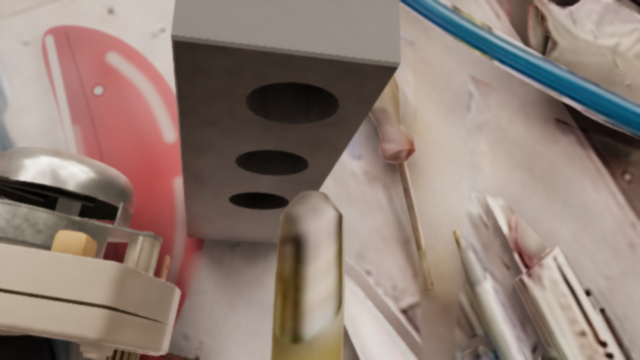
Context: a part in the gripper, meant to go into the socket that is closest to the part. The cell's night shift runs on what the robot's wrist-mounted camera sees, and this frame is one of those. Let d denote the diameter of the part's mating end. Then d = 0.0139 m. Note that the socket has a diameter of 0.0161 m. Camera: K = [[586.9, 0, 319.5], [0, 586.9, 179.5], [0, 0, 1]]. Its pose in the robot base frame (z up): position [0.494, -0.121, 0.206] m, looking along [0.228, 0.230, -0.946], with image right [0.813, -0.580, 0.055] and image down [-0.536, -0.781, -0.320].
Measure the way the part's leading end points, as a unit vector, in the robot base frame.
[0.61, 0.79, 0.03]

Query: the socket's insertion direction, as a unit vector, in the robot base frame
[0.60, 0.80, 0.00]

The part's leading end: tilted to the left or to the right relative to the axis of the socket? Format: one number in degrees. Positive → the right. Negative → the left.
+1

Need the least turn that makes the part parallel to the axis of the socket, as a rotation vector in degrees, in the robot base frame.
[-1, 1, 1]

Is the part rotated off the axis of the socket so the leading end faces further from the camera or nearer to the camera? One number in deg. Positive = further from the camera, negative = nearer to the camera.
-1

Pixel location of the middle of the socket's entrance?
(272, 163)

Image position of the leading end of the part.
(313, 194)

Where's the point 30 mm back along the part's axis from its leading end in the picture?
(307, 336)

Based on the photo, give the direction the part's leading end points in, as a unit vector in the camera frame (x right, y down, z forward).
[0.03, -0.95, 0.30]

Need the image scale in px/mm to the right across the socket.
4.6

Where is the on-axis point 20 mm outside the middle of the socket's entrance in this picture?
(267, 253)

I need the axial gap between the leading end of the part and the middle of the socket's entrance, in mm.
7 mm

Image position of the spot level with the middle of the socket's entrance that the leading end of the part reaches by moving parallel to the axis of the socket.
(314, 165)

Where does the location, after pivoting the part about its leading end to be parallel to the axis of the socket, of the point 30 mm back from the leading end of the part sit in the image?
(309, 336)

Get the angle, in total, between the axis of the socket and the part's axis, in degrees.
2°
